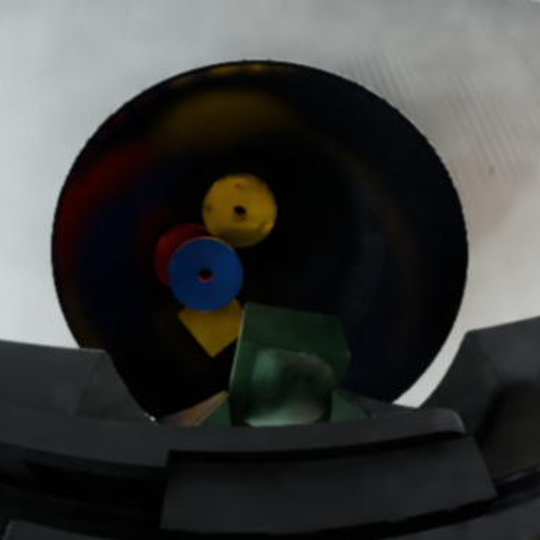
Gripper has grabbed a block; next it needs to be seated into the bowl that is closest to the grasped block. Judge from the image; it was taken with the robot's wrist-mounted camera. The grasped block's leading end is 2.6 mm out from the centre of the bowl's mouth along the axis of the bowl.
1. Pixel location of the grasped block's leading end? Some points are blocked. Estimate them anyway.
(283, 349)
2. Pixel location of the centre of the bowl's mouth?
(255, 288)
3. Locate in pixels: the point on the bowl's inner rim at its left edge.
(55, 273)
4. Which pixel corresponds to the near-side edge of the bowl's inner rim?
(258, 64)
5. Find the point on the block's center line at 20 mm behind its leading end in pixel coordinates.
(284, 377)
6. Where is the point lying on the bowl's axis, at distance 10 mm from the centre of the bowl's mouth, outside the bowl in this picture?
(254, 300)
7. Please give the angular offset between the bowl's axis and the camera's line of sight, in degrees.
25
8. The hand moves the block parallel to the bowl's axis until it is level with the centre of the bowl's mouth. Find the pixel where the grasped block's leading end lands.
(283, 346)
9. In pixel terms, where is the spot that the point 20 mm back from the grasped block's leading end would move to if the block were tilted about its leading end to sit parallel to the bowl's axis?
(284, 378)
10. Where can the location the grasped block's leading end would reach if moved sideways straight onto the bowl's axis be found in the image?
(255, 291)
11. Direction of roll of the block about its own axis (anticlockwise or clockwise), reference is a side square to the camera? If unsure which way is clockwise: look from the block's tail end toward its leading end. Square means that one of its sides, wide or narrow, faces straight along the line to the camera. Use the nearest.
Clockwise
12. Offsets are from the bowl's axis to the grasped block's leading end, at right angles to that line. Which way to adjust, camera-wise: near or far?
Near.
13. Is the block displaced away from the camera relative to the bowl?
Yes
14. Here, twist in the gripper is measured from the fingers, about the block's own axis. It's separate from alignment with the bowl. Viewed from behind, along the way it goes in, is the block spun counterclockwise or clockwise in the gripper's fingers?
clockwise
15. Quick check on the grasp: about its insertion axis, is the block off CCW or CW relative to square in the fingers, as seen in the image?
CW
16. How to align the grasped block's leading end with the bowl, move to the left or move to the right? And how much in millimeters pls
11.6 mm left
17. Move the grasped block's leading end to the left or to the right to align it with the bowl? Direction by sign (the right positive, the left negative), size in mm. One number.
-11.6
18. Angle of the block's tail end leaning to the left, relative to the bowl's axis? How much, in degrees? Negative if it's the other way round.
0
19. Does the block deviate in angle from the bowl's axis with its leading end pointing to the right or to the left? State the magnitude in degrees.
0°
